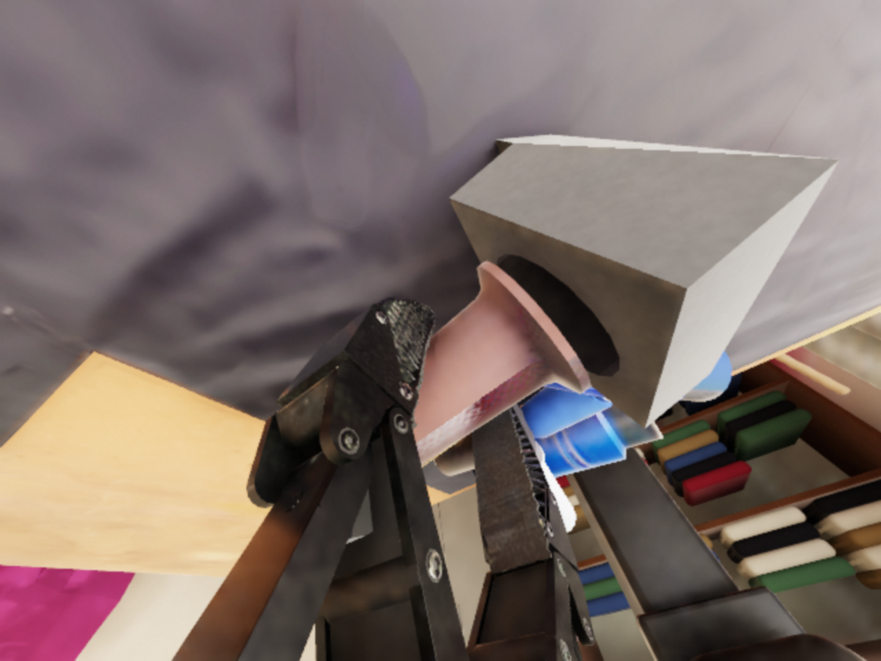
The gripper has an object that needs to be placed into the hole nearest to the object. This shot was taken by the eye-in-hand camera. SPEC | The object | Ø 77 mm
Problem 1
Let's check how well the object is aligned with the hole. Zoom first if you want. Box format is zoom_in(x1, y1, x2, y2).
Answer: zoom_in(290, 190, 620, 520)
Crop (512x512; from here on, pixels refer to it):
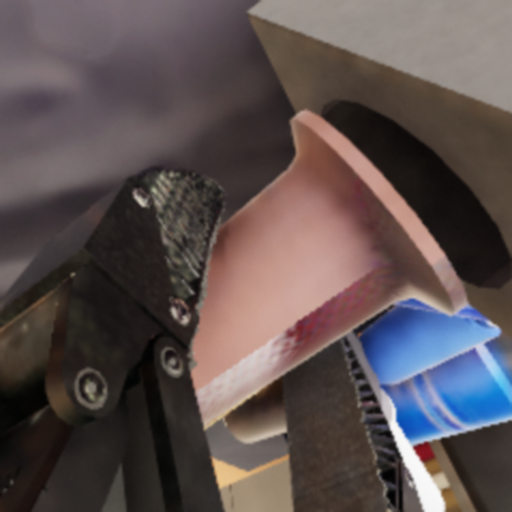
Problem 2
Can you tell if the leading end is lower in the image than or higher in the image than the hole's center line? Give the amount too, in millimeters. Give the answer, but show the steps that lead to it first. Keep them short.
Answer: Leading end at (374, 207), hole at (401, 196)
Gap along the axis ≈ 9.6 mm
Pushed straight in, it lands at (397, 187)
Its miss has a component of 8.8 px up in the image
Scale that way ≈ 3.15 px/mm
Offset = 8.8 / 3.15 = 2.8 mm
Final answer: Higher, 2.8 mm
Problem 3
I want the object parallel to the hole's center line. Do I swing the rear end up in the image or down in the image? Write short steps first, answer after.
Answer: Leading end at (374, 207)
50 mm back along its center line: (252, 297)
If it were straight, that would be at (256, 306)
The difference has a component of 9.8 px up in the image
At about 3.08 px/mm, that's 9.8 / 3.08 = 3.2 mm
Its rear end leans asin(3.2 / 50) = 4° that way, so its leading end points down in the image
Final answer: Down
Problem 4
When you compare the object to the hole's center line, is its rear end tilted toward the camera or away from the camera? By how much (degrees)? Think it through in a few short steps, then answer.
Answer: If it were straight, the object would be seen about 75° from end-on
It's seen about 81° from end-on
Its rear end leans 81 - 75 = 6° away from the camera, so its leading end points toward the camera
Final answer: Away, 6 deg
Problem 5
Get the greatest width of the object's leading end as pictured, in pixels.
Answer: 254 px
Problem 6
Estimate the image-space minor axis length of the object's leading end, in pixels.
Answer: 42 px
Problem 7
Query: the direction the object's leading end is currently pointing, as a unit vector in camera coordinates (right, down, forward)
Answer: [0.78, -0.61, -0.12]
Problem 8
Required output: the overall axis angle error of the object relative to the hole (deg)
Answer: 7 deg
